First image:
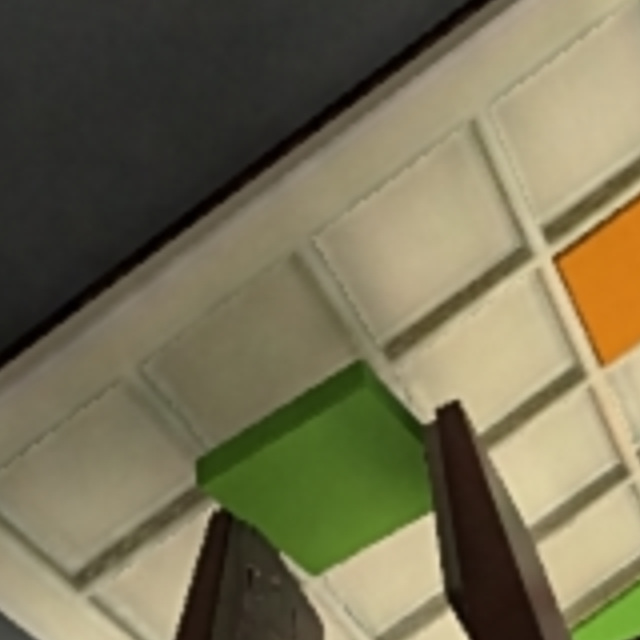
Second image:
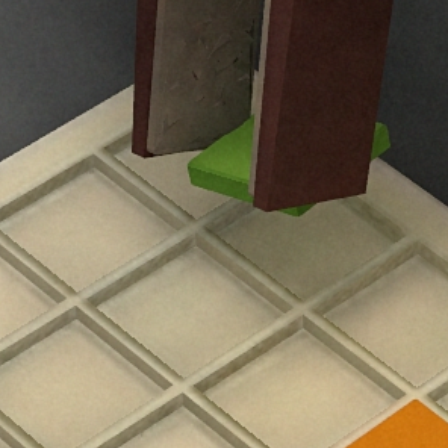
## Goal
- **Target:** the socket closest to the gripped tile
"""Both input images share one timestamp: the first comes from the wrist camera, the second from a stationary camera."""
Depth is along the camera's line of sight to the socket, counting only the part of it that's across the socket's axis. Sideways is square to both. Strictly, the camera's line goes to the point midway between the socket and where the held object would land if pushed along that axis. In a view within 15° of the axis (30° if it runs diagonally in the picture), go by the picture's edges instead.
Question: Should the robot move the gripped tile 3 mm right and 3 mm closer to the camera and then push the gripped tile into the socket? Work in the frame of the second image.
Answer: Not yet. That move goes the wrong way. Tilt the gripped tile's tail end 10 deg right and 12 deg closer to the camera, pivoting on its leading end. Twist it 9 deg clockwise, as seen from its tail end. Move the gripped tile 3 mm right and 3 mm farther from the camera. Then guide it straight in.

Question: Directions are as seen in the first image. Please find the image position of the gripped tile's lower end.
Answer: (332, 464)

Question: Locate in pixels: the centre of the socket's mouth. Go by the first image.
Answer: (263, 369)

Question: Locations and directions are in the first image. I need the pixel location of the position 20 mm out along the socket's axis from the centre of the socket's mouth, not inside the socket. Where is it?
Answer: (318, 450)

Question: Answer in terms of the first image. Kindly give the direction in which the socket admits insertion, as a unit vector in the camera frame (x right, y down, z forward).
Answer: [-0.39, -0.57, 0.73]

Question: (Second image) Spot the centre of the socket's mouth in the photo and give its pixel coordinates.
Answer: (307, 229)

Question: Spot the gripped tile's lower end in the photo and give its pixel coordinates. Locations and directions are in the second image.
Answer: (290, 164)

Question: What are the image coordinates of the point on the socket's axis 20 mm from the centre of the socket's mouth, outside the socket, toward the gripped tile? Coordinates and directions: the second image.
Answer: (307, 150)

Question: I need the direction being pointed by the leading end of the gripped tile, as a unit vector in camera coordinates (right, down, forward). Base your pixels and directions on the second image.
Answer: [0.17, 0.84, 0.52]

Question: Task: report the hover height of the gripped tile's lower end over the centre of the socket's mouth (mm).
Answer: 19 mm

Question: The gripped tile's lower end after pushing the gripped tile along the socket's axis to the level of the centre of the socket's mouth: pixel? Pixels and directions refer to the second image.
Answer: (290, 241)

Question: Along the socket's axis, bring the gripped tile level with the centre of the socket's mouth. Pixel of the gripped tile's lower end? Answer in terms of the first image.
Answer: (279, 386)
